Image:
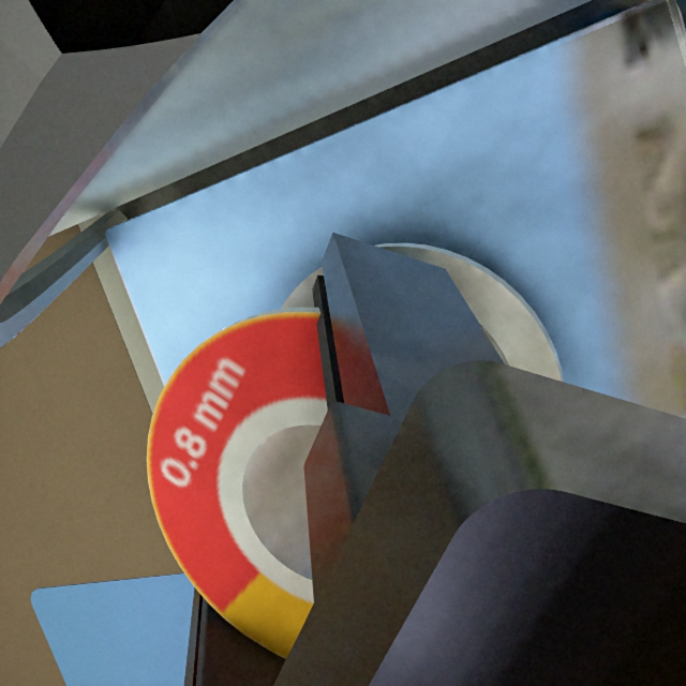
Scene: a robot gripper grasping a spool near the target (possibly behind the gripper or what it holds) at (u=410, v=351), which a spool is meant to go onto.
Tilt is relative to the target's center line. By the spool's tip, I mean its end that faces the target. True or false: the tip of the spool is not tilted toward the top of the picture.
False
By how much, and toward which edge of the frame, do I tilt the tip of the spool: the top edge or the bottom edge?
2° toward the bottom edge
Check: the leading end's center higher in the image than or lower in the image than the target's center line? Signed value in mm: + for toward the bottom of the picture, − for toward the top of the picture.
6.2
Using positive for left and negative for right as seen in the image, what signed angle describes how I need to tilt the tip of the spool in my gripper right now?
-3°
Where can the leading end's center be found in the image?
(408, 393)
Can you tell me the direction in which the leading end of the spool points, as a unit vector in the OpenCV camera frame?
[0.34, -0.31, 0.89]
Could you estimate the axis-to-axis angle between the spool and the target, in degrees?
4°
